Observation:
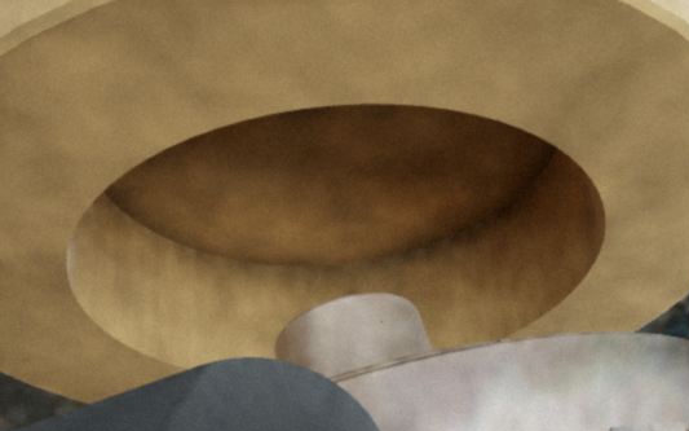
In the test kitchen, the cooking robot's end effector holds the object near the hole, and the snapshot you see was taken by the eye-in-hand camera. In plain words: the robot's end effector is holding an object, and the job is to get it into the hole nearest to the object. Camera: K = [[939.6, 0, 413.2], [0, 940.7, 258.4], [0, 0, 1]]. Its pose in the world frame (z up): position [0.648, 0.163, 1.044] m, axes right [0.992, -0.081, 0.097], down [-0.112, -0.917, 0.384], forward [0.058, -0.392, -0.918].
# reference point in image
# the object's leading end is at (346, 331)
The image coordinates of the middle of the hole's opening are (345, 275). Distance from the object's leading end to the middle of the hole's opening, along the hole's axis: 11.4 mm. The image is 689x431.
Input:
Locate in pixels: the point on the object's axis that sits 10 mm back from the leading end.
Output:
(366, 400)
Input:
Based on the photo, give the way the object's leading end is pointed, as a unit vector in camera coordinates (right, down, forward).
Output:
[-0.28, -0.81, 0.51]
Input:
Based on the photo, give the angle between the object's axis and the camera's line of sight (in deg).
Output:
62
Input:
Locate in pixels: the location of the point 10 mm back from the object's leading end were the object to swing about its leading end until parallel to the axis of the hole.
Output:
(354, 404)
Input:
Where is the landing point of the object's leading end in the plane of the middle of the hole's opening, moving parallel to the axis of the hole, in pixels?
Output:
(339, 255)
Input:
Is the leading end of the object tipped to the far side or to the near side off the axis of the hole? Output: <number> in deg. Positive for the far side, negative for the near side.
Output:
+2
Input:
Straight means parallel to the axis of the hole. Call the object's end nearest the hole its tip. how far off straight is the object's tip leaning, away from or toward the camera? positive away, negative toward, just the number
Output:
+2°
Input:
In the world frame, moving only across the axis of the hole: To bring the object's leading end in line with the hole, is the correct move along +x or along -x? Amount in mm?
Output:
0.5 mm +x
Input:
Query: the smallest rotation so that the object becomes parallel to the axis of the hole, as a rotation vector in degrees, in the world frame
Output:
[2, -7, -5]
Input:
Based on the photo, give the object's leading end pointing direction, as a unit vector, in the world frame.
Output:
[-0.15, 0.57, -0.81]
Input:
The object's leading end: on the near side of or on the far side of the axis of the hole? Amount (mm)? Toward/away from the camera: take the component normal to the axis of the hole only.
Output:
5.6 mm to the near side
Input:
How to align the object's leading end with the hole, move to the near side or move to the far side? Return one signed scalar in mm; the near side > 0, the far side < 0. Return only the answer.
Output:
-5.6
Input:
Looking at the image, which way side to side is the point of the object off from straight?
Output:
Left
